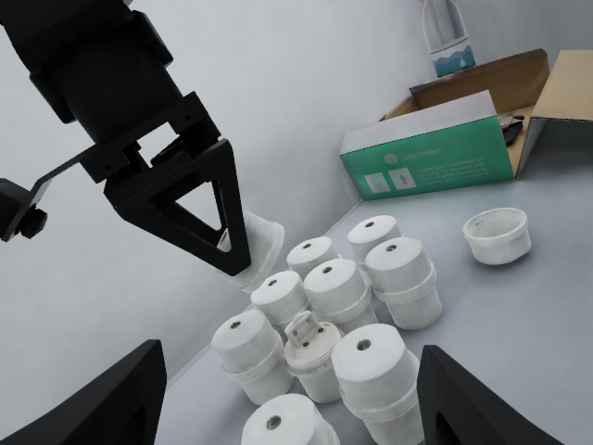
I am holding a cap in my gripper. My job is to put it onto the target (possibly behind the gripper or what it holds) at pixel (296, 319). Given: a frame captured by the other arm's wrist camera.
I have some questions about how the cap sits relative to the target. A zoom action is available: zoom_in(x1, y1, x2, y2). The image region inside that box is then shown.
zoom_in(200, 170, 370, 340)
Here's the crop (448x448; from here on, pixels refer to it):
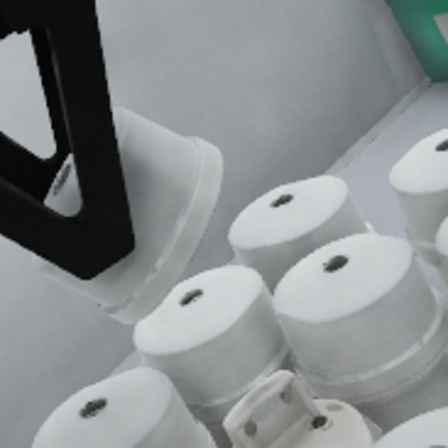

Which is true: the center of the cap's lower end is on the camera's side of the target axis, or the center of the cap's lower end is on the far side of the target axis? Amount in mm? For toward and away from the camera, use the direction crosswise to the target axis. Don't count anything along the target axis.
far side, 2.1 mm

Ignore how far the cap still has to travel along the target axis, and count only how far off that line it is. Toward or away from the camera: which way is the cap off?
Away from the camera

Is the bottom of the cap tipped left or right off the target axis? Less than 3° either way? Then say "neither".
right

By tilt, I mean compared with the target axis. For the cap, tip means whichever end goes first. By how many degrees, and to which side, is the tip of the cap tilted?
33° to the right
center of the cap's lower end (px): (169, 233)
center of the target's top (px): (255, 393)
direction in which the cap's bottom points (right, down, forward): [0.82, 0.46, 0.33]
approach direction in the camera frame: [0.41, 0.85, 0.34]
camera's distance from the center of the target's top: 31.7 cm
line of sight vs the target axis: 59°
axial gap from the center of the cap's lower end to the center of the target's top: 52.1 mm
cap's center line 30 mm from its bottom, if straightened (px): (116, 134)
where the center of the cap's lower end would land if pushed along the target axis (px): (253, 390)
